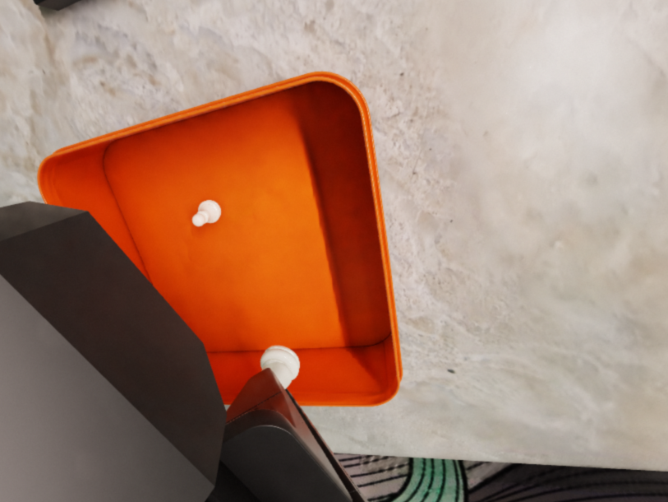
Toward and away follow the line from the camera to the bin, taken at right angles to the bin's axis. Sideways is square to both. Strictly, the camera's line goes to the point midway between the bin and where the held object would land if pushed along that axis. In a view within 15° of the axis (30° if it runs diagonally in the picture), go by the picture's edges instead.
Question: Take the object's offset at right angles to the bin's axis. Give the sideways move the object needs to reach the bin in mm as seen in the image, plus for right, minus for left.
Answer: -44.8 mm

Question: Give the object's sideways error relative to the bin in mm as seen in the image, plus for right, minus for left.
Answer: +44.8 mm

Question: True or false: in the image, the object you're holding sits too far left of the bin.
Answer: False

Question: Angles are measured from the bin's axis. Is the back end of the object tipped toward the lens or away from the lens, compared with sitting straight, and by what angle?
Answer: Away from the lens, 4.9°

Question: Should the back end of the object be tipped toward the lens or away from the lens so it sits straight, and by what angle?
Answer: Toward the lens, 4.9°

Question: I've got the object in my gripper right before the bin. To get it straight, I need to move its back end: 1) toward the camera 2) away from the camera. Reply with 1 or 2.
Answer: 1
